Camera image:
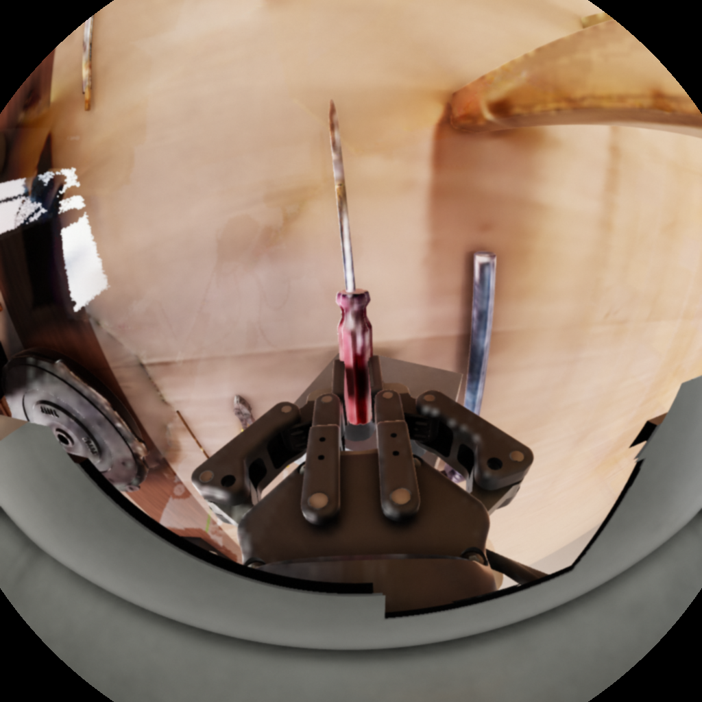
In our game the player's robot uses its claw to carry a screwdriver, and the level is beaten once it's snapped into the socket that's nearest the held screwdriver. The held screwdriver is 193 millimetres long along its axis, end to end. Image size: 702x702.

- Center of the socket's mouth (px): [357, 428]
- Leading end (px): [359, 418]
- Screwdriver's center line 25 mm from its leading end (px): [357, 386]
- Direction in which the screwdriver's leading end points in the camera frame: [0.07, 0.92, 0.39]
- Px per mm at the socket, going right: 1.5
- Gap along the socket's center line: 3 mm
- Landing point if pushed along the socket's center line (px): [359, 421]
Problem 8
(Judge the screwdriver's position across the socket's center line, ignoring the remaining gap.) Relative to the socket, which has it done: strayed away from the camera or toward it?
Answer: away
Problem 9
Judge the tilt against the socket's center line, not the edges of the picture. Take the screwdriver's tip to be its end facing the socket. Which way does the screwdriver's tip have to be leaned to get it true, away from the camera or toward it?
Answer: Away
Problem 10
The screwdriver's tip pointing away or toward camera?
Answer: toward
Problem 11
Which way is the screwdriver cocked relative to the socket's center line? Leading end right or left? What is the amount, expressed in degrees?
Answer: 1° left
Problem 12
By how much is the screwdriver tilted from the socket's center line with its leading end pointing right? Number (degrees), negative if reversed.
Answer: -1
